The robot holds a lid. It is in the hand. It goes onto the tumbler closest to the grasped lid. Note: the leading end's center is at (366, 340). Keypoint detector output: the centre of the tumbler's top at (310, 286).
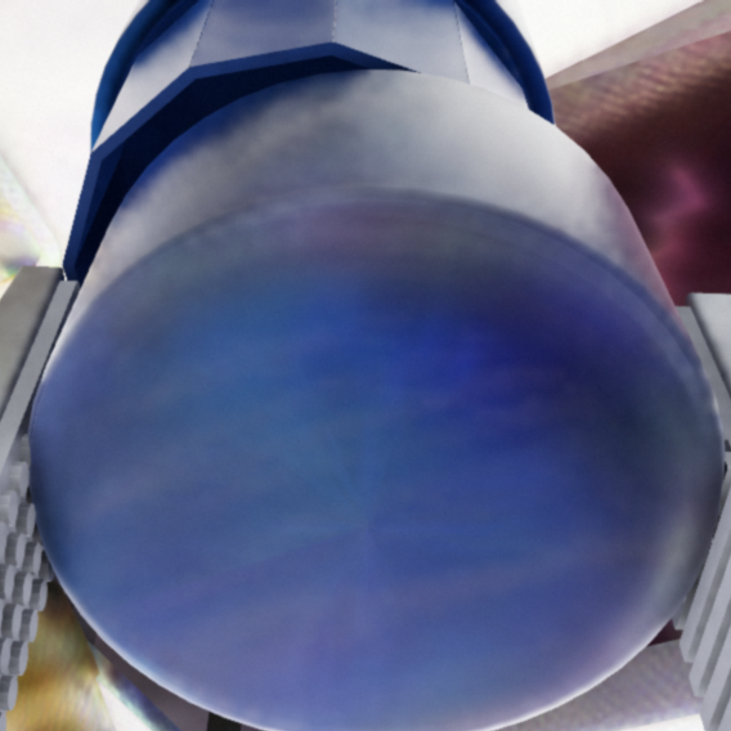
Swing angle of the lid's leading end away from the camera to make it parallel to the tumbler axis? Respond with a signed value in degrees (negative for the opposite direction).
-3
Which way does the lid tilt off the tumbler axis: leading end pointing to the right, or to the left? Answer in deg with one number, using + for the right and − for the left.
0
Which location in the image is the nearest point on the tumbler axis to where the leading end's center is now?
(308, 300)
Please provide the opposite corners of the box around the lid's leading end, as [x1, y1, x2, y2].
[91, 67, 652, 548]
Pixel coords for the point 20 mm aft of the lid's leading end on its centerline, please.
(366, 438)
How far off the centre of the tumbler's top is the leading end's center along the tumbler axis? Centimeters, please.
0.31 cm
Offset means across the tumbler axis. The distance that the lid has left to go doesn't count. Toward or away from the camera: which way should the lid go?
Toward the camera
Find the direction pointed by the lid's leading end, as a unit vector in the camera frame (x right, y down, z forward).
[0.07, -0.54, 0.84]
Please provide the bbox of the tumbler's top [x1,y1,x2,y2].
[64, 42, 561, 475]
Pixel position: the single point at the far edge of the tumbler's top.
(305, 475)
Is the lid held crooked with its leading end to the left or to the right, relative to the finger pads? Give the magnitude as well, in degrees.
0°
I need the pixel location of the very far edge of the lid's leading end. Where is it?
(354, 549)
